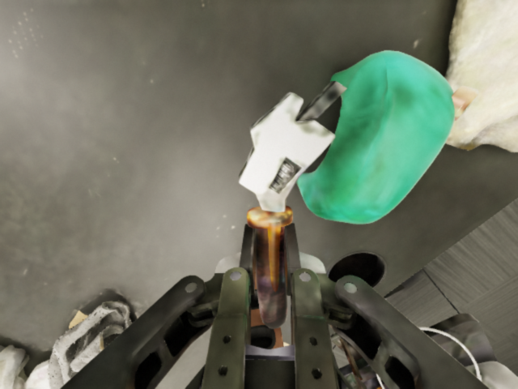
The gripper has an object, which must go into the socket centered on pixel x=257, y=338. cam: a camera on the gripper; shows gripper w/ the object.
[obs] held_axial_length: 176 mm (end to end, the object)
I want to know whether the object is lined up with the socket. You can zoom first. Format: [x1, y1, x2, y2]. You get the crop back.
[240, 240, 360, 360]
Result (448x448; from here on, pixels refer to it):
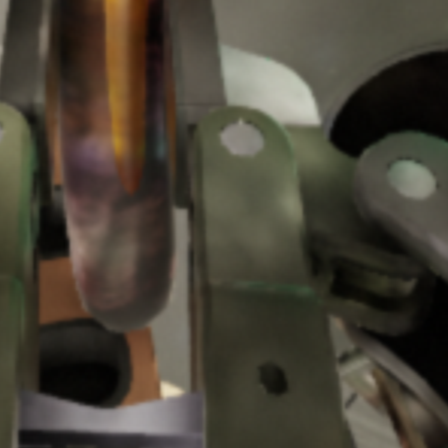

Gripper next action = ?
Tilt the object's rear end 6° left and 2° farther from the camera, pivoting on its leading end. Shift the object 15.8 mm left and 6.1 mm closer to the camera. Then push it straight in.

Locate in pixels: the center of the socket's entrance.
(63, 369)

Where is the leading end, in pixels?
(127, 314)

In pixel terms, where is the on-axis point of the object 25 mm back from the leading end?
(125, 238)

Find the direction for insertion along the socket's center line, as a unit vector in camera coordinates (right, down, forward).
[0.16, 0.89, 0.44]

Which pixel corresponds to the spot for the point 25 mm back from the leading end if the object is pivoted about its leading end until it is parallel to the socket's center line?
(111, 237)

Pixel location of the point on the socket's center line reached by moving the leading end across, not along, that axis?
(62, 363)
